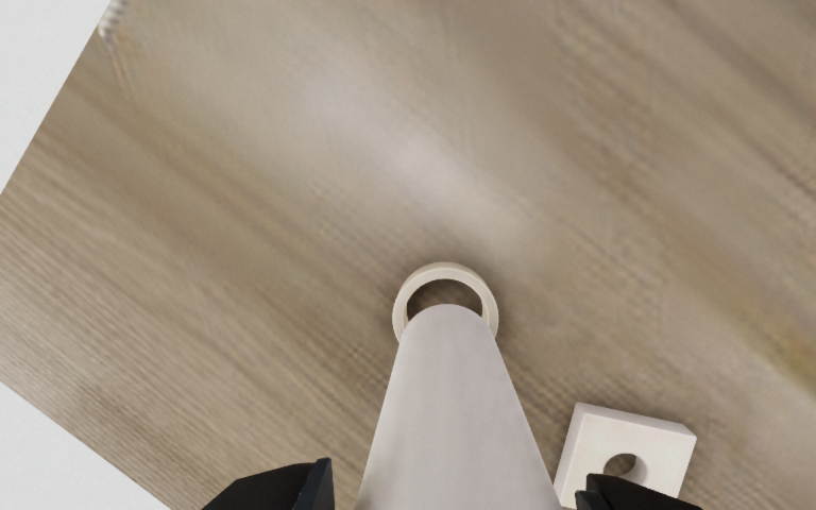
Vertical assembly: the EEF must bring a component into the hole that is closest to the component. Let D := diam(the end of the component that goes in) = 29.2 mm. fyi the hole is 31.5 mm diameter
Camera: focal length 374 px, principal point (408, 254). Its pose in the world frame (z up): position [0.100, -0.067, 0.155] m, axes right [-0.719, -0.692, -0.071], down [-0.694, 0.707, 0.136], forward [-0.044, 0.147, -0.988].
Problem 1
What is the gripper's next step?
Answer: It's lined up and straight, so slide it straight in.

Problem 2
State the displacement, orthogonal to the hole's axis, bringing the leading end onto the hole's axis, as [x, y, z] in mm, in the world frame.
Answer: [-0.1, -0.1, 0.0]

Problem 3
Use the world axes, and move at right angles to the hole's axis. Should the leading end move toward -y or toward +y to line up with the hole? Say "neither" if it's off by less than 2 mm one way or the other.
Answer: neither

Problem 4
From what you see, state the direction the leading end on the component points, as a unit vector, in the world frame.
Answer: [0.00, -0.01, -1.00]
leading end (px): (447, 349)
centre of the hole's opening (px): (445, 320)
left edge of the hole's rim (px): (402, 323)
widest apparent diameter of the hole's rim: 86 px
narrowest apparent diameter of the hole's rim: 82 px
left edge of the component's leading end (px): (400, 352)
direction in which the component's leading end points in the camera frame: [0.08, -0.14, 0.99]
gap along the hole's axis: 29.4 mm
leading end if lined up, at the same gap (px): (447, 350)
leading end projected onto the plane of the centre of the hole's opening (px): (444, 320)
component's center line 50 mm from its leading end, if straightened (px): (456, 460)
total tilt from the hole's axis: 1 degree
